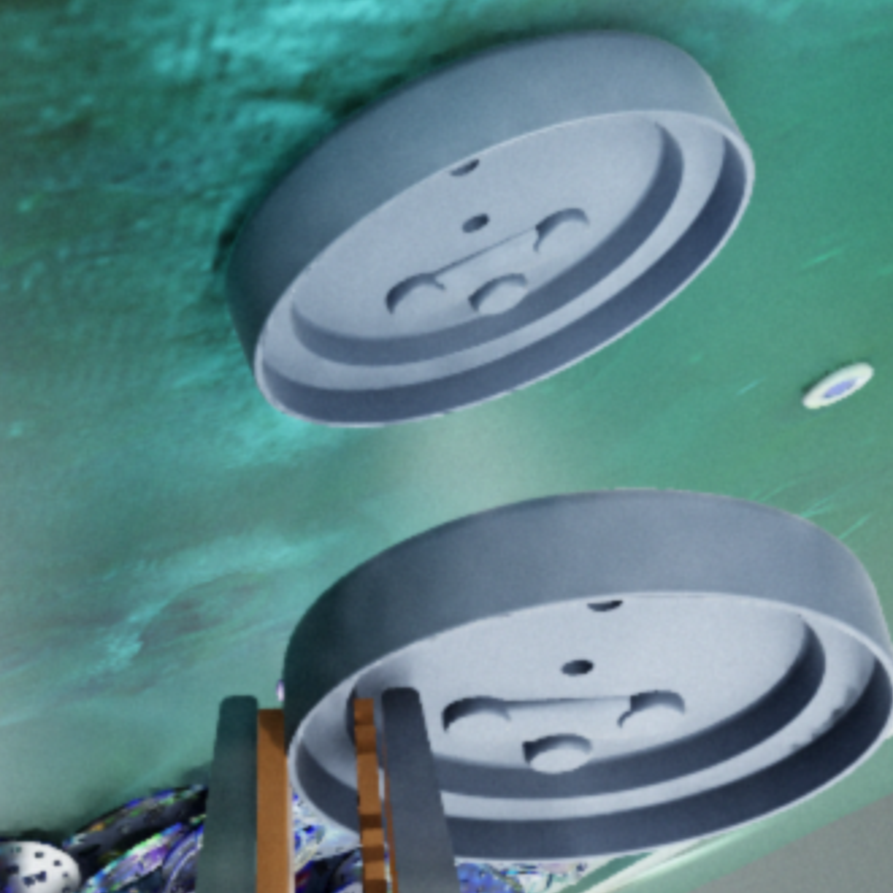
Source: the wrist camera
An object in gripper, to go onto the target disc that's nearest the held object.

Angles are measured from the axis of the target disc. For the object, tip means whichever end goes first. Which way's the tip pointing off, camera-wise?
Away from the camera.

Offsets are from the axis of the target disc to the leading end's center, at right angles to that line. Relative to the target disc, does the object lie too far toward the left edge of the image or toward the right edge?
It lies too far toward the left edge.

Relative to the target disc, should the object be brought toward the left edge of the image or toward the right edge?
It should be brought toward the right edge.

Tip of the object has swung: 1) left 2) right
2

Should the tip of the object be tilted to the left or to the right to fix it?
The tip should be tilted to the left.

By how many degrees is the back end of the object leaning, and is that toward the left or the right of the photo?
13°, toward the left.
